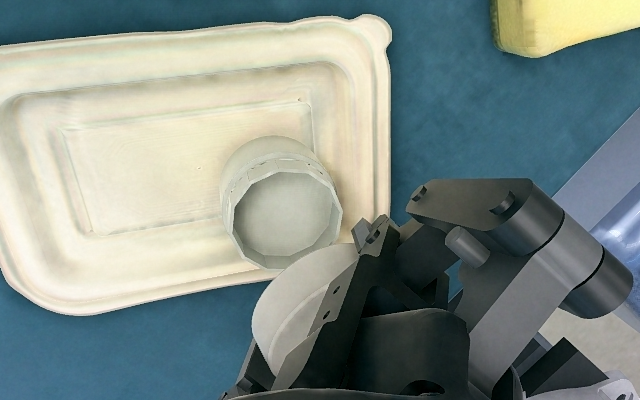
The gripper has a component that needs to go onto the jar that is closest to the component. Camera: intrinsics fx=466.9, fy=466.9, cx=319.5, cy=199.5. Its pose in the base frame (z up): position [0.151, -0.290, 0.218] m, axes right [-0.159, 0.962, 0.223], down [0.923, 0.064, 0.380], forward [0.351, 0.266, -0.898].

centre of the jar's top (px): x=287, y=222
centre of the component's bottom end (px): x=318, y=299
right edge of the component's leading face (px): x=378, y=263
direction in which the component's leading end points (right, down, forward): [-0.48, -0.55, 0.69]
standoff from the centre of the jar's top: 29.5 mm
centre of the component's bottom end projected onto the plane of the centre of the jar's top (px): x=303, y=260
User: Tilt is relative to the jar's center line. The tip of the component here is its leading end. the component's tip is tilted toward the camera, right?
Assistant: yes
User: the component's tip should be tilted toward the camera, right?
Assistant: no
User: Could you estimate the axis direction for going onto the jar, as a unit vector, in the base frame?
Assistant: [0.00, 0.00, -1.00]
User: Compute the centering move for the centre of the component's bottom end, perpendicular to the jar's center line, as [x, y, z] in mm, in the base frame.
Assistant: [-17.1, -9.5, 0.0]
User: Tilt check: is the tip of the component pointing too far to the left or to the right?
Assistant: left
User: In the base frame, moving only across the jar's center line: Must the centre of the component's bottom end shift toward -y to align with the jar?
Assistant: yes
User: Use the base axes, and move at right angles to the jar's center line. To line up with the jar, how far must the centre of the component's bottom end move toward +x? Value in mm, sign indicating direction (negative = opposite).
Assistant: -17.1
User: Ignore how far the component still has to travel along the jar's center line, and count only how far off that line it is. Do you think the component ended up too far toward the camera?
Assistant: No
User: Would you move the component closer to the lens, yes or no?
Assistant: Yes
